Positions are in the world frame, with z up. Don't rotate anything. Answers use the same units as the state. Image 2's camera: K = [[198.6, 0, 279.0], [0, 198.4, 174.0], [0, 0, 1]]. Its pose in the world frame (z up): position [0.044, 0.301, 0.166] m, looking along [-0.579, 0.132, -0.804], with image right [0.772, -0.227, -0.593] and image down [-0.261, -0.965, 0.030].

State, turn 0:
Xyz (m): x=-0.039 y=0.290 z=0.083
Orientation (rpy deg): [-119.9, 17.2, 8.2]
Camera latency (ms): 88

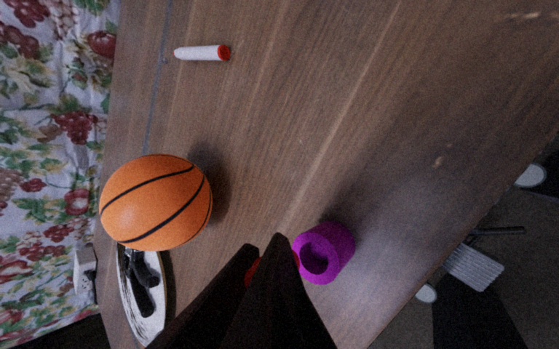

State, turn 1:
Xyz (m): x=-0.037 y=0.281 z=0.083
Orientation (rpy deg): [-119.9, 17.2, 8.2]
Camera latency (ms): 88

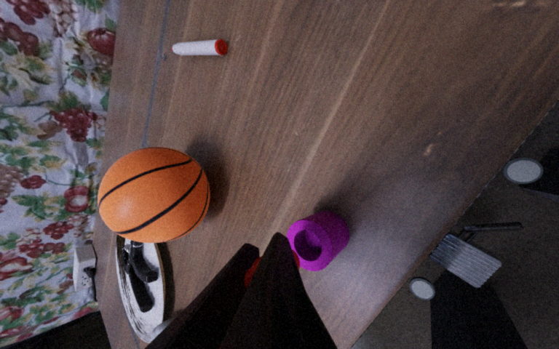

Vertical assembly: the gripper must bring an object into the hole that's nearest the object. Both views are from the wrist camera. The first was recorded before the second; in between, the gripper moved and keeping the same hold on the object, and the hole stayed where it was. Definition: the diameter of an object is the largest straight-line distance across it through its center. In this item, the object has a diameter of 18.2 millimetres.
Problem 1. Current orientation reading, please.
[-119.9, 17.2, 8.2]

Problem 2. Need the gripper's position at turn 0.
x=-0.039 y=0.290 z=0.083

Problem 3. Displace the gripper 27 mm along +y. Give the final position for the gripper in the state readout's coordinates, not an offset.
x=-0.037 y=0.308 z=0.083
